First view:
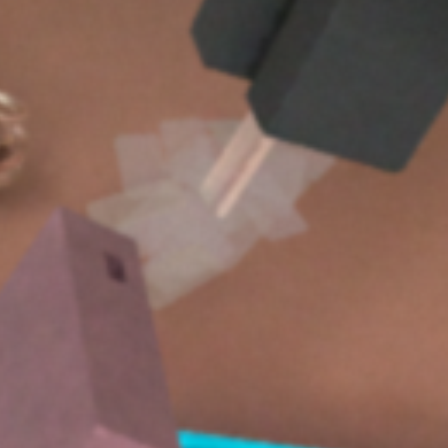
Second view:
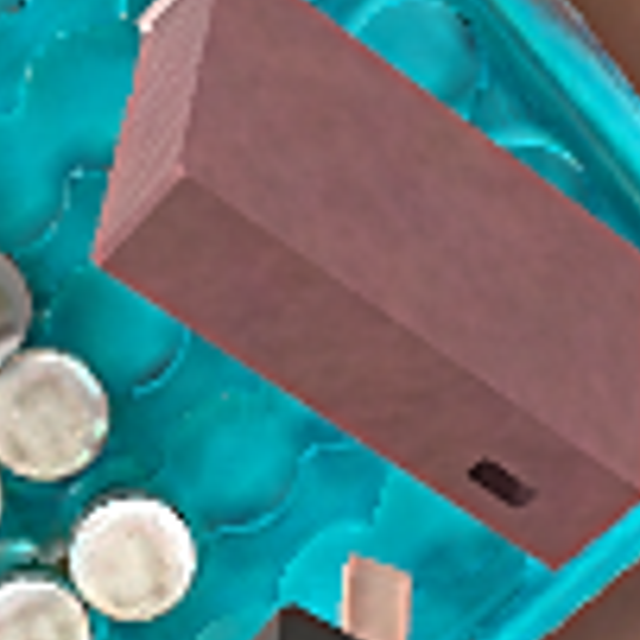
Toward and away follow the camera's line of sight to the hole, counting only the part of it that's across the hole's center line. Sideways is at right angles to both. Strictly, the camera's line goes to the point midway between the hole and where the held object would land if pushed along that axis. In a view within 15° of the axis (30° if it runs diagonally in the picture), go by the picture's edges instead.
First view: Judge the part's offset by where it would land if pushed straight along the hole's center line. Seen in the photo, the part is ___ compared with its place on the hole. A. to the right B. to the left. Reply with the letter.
A
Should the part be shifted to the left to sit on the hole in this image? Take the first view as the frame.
Yes
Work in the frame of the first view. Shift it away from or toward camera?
Away
